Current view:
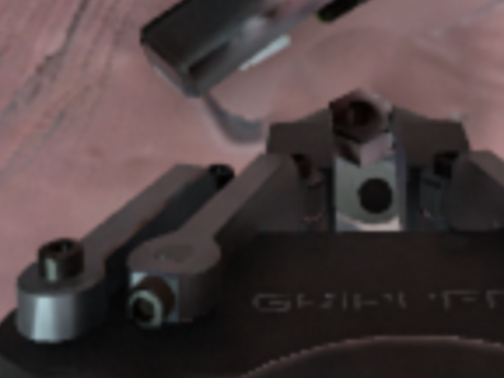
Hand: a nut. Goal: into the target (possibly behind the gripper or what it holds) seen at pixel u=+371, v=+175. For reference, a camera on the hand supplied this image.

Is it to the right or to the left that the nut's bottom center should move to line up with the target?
Right
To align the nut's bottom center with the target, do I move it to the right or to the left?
Right
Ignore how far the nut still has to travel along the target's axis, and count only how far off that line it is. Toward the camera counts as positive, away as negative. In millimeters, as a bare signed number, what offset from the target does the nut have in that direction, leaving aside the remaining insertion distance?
4.1
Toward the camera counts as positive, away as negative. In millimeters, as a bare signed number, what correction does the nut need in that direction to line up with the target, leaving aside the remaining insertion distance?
-4.1
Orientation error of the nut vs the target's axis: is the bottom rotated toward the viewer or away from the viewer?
Toward
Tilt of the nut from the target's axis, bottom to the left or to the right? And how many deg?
2° right
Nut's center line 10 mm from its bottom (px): [360, 113]
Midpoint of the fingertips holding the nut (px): [359, 112]
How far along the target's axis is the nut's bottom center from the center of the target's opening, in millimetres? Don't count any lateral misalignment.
Can't tell exactly from this far: probably 27 to 55 mm. A closer look would settle it.
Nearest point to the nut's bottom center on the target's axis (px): [376, 125]
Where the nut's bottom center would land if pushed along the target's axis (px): [355, 189]
